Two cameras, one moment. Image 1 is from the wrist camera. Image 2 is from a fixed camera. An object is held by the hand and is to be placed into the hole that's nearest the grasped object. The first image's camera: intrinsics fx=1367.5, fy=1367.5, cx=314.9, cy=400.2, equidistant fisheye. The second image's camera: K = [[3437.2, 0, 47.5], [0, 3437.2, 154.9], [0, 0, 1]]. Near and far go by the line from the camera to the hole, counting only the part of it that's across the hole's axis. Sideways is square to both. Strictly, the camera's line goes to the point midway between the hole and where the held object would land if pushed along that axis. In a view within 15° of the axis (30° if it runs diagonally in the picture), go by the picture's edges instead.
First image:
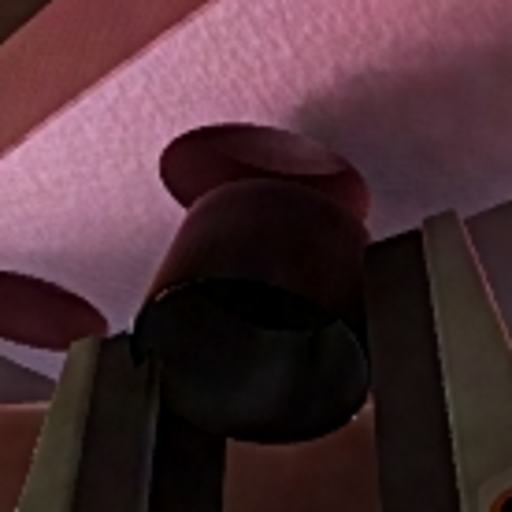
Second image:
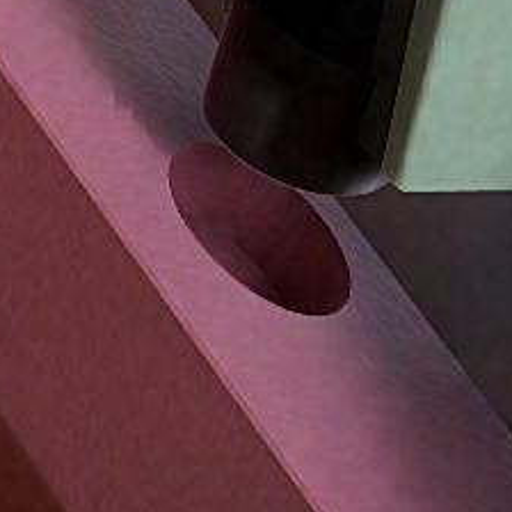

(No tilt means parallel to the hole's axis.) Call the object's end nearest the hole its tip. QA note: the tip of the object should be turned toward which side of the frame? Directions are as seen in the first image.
Left
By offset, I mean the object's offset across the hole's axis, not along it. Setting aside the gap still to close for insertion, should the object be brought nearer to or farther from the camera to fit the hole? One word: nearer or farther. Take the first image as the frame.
farther
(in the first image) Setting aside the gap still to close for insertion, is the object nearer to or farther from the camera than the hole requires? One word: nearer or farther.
nearer
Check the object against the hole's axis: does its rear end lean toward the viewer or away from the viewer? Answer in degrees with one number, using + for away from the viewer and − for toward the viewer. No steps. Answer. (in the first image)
-16.3
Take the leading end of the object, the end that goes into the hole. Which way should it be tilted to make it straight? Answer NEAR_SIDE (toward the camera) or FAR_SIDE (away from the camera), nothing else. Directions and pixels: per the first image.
NEAR_SIDE
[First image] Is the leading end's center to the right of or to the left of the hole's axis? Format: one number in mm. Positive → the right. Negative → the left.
4
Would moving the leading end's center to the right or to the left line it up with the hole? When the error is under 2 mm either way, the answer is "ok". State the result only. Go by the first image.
Left
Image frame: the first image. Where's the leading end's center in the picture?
[280, 250]
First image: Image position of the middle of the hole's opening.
[264, 187]
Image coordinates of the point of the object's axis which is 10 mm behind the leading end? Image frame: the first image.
[265, 307]
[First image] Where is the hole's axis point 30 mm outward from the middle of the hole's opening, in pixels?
[216, 394]
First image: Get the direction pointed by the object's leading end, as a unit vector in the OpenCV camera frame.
[0.16, -0.75, 0.64]
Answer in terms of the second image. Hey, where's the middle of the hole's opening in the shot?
[260, 227]
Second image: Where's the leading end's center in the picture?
[295, 138]
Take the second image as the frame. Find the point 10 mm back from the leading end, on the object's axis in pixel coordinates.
[325, 73]
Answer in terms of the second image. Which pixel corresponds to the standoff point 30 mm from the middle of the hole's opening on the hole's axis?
[412, 65]
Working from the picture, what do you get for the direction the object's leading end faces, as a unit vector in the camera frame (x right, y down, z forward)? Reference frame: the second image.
[-0.32, 0.79, 0.53]
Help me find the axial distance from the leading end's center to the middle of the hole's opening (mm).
11 mm
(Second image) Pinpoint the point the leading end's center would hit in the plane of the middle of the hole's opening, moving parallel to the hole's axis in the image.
[242, 195]
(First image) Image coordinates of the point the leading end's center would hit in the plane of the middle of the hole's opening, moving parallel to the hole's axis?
[296, 178]
